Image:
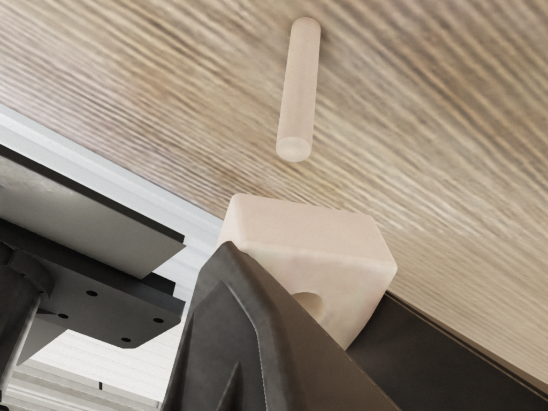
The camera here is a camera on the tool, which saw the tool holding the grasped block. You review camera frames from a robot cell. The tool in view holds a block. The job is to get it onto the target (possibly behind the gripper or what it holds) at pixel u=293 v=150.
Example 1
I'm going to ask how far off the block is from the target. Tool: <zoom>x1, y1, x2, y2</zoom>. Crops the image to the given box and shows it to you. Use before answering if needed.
<zoom>170, 90, 420, 340</zoom>
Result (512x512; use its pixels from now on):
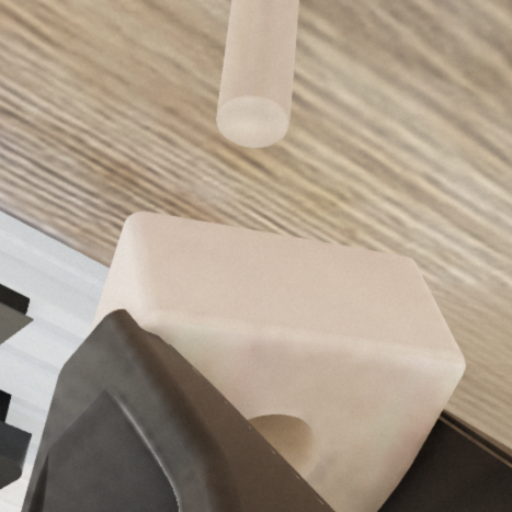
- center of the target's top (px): (252, 124)
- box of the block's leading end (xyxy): [55, 206, 420, 459]
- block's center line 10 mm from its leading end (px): (252, 415)
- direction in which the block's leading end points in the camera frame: [-0.16, -0.58, 0.80]
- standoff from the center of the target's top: 30.5 mm
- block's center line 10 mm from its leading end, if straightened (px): (224, 434)
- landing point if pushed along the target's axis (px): (256, 128)
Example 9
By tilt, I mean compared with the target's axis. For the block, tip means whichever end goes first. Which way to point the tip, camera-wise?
Toward the camera.
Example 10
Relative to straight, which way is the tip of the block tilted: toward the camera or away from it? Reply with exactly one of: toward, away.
away
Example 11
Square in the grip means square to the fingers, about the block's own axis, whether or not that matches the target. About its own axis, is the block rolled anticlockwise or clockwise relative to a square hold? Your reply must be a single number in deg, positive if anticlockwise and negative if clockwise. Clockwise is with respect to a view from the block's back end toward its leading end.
10
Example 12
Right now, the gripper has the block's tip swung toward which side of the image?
Left
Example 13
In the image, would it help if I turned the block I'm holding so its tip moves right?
Yes
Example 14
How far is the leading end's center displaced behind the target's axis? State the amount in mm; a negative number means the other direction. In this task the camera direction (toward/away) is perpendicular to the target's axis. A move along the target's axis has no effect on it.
0.6
